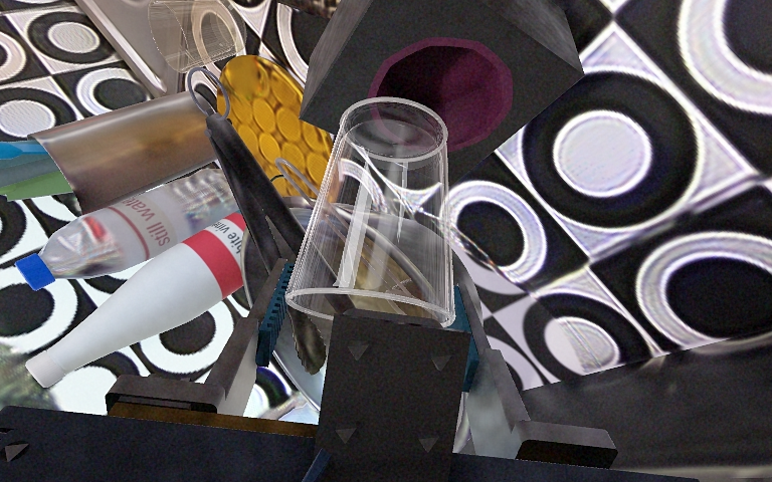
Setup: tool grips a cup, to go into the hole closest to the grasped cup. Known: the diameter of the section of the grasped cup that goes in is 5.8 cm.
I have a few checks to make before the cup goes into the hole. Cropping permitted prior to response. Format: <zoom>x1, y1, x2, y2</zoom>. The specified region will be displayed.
<zoom>210, 0, 660, 450</zoom>
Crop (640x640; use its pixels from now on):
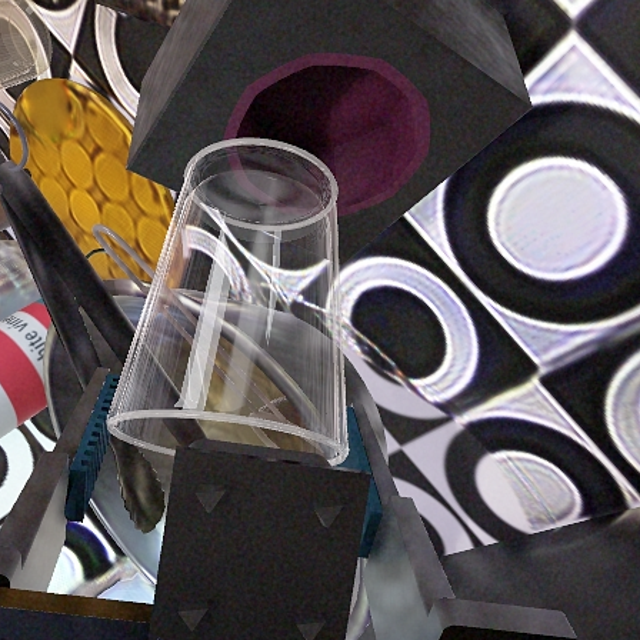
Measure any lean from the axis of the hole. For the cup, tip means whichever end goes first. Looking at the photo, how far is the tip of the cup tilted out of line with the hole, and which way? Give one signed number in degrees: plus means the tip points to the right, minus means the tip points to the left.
6°
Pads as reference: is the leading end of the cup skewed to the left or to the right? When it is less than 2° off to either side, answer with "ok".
ok
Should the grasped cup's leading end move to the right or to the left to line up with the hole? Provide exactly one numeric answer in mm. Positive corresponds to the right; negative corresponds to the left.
21.9
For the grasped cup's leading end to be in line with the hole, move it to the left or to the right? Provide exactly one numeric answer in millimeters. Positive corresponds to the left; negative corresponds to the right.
-21.9
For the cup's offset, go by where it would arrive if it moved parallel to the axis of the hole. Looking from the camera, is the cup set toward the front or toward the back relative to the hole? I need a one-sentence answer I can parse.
It is set toward the back.
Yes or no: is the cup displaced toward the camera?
No
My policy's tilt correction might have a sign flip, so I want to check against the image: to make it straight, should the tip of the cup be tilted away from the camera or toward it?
The tip should be tilted away from the camera.
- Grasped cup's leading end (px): (260, 187)
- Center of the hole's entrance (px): (326, 146)
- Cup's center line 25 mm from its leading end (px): (252, 252)
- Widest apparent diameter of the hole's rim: 183 px
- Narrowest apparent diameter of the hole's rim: 143 px
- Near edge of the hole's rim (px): (329, 63)
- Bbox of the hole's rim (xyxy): [237, 65, 417, 209]
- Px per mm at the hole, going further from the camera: 2.4
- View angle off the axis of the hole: 41°
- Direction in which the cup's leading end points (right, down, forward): [0.12, -0.93, 0.34]
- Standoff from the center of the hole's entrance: 6.5 mm
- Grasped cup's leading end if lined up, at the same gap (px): (327, 160)
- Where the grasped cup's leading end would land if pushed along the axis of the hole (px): (261, 173)
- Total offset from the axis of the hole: 24.4 mm
